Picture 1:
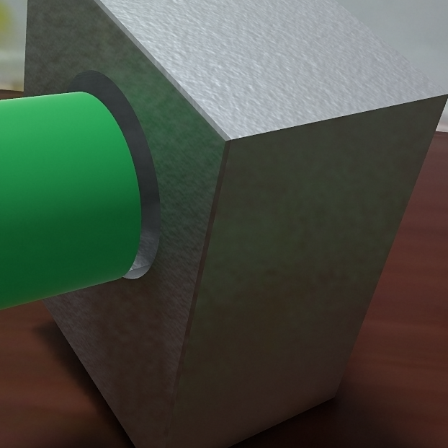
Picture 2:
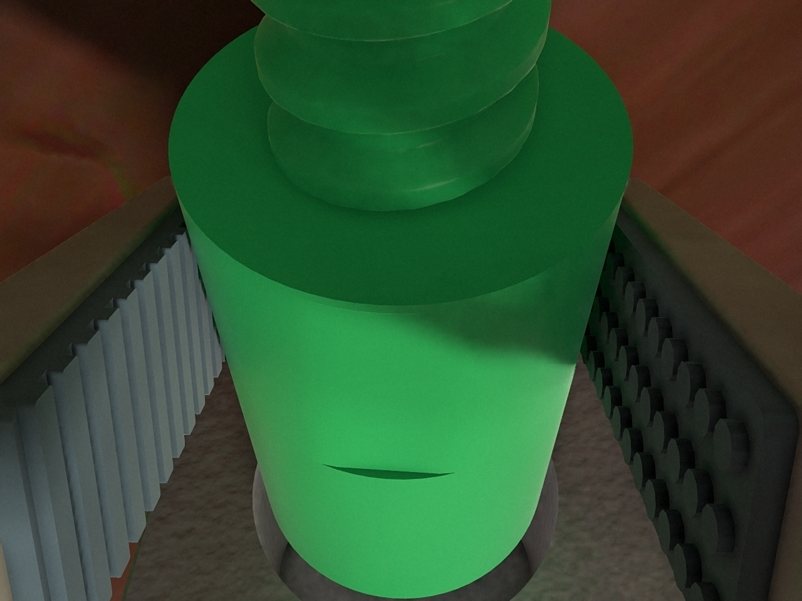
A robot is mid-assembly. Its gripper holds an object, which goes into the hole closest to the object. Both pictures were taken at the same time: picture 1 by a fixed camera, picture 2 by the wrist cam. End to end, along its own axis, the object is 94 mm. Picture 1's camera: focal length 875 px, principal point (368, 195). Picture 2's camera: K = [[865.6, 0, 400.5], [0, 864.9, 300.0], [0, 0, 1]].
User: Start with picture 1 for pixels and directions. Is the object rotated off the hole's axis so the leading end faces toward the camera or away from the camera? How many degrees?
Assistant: 2° away
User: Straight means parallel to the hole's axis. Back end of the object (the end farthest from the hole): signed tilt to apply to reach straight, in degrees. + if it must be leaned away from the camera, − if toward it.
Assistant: 2°
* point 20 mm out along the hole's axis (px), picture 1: (17, 196)
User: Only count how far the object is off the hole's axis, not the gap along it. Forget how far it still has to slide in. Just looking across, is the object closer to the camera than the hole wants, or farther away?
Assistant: farther away
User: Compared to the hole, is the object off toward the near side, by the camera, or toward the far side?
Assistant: Toward the far side, 1.0 mm.
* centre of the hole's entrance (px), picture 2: (405, 482)
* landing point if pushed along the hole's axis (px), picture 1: (107, 184)
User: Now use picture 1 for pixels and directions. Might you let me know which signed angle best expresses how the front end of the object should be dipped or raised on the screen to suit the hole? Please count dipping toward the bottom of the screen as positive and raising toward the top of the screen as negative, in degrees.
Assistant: -2°
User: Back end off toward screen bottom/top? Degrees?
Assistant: Toward screen top, 2°
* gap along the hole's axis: 3.3 mm
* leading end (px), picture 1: (93, 187)
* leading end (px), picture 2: (403, 460)
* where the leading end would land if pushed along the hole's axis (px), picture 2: (403, 471)
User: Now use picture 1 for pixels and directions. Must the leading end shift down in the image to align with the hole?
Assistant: no
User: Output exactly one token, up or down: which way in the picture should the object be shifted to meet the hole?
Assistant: up
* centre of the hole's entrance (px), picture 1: (107, 176)
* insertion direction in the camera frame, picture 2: [0.00, 0.65, 0.76]
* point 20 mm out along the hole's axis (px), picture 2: (405, 411)
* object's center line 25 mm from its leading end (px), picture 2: (402, 372)
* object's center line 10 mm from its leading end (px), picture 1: (49, 195)
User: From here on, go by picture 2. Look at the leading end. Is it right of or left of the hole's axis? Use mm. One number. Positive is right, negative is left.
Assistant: -0.2
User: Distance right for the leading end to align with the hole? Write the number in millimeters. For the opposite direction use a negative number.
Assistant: 0.2
